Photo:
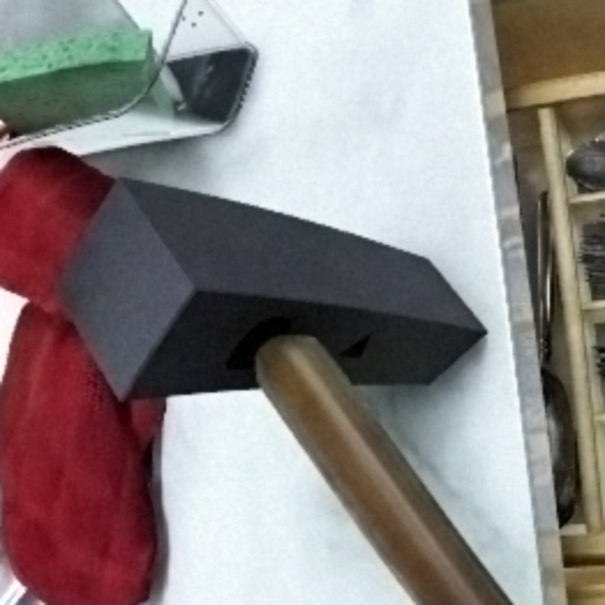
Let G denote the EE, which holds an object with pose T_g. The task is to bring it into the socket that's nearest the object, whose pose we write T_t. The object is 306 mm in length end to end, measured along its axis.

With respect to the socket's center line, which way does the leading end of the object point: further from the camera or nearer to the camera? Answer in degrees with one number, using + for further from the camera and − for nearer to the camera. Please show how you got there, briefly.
If it were straight, the object would be seen about 63° from end-on
It's seen about 64° from end-on
Its tail end leans 64 - 63 = 1° further from the camera, so its leading end points nearer to the camera
So: -1
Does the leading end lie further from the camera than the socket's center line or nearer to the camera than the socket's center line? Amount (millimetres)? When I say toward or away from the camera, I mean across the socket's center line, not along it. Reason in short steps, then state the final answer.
Leading end at [277, 348], socket at [258, 344]
Gap along the axis ≈ 2.6 mm
Pushed straight in, it lands at [272, 340]
Its miss has a component of 5.2 px further from the camera
Scale that way ≈ 1.97 px/mm
Offset = 5.2 / 1.97 = 2.6 mm
So: Further, 2.6 mm
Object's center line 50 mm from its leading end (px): [400, 518]
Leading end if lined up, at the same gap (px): [264, 352]
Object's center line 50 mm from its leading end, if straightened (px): [400, 517]
